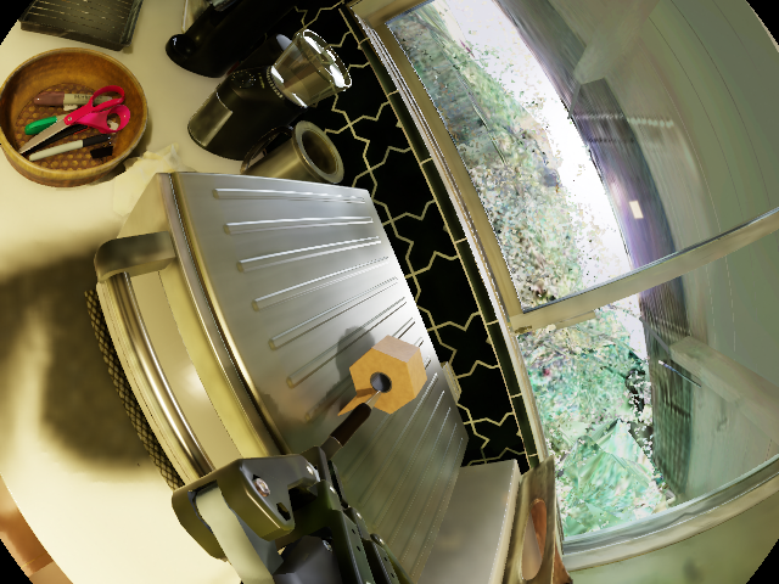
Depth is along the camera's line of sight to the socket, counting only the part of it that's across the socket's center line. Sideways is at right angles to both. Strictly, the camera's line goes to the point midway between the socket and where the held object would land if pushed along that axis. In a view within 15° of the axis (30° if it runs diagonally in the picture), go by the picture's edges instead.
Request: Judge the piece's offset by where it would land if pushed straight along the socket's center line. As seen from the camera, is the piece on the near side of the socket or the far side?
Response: far
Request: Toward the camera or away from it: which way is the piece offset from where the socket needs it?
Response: Away
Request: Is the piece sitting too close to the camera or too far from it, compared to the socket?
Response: Too far
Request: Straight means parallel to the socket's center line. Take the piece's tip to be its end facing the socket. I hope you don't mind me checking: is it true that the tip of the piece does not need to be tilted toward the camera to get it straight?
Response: Yes
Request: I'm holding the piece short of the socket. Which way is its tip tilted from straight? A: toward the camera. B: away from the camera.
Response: A
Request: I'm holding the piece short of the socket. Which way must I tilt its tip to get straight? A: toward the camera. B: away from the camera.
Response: B
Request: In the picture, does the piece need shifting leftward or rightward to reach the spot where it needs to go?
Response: It needs shifting leftward.
